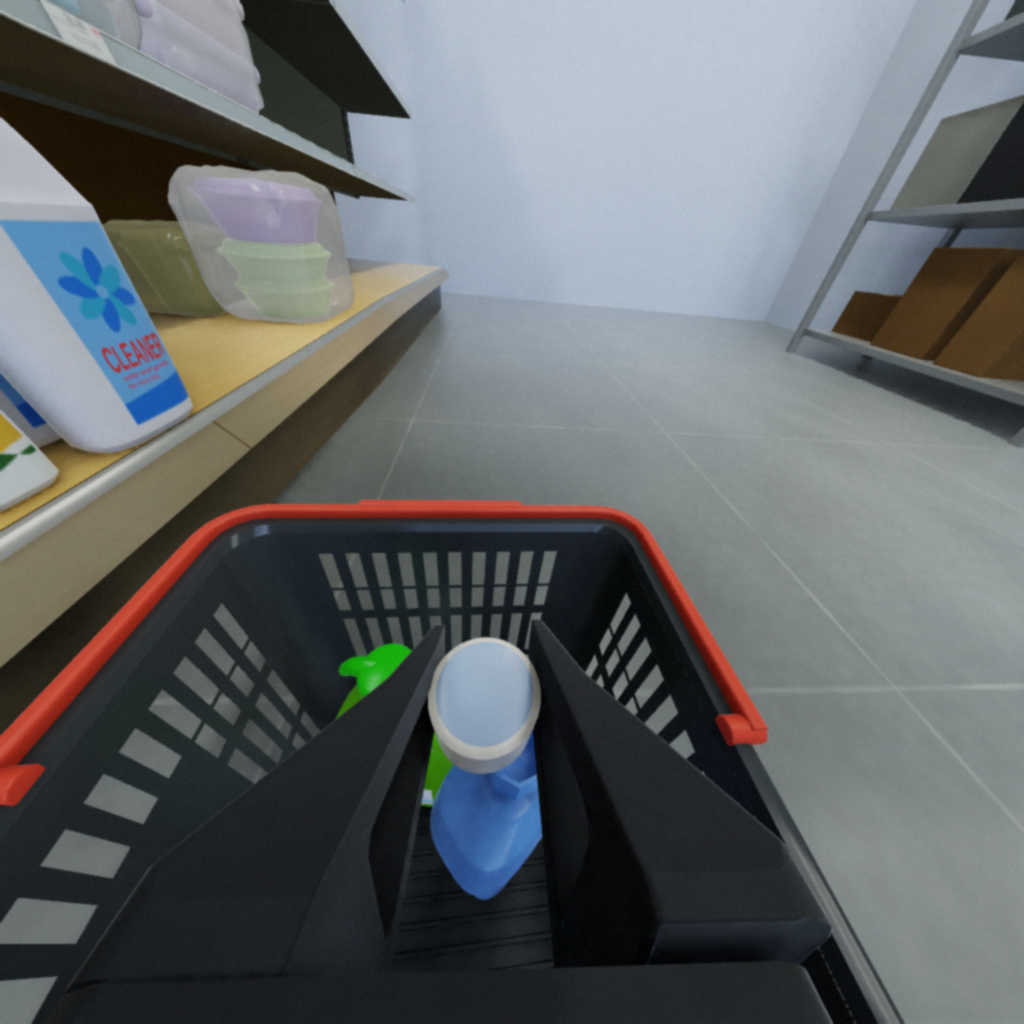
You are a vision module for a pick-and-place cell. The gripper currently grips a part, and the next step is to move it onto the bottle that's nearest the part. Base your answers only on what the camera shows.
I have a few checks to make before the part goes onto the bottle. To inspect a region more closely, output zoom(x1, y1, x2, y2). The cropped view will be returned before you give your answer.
zoom(380, 660, 600, 880)
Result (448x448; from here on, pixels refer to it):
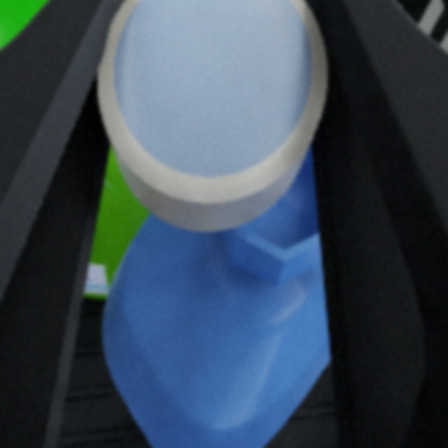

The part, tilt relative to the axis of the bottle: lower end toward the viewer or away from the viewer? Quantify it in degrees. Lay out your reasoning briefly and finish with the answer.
If it were straight, the part would be seen about 20° from end-on
It's seen about 15° from end-on
Its rear end leans 20 - 15 = 5° toward the viewer, so its lower end points away from the viewer
Final answer: away, 5°

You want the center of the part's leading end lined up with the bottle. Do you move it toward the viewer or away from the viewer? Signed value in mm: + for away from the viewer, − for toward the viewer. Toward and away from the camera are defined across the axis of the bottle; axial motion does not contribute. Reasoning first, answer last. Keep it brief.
Lower end at [212, 109], bottle at [283, 177]
Gap along the axis ≈ 35.1 mm
Pushed straight on, it lands at [208, 188]
Its miss has a component of 25.9 px toward the viewer
Scale that way ≈ 6.39 px/mm
Offset = 25.9 / 6.39 = 4.1 mm
Final answer: 4.1
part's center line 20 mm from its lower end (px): [214, 63]
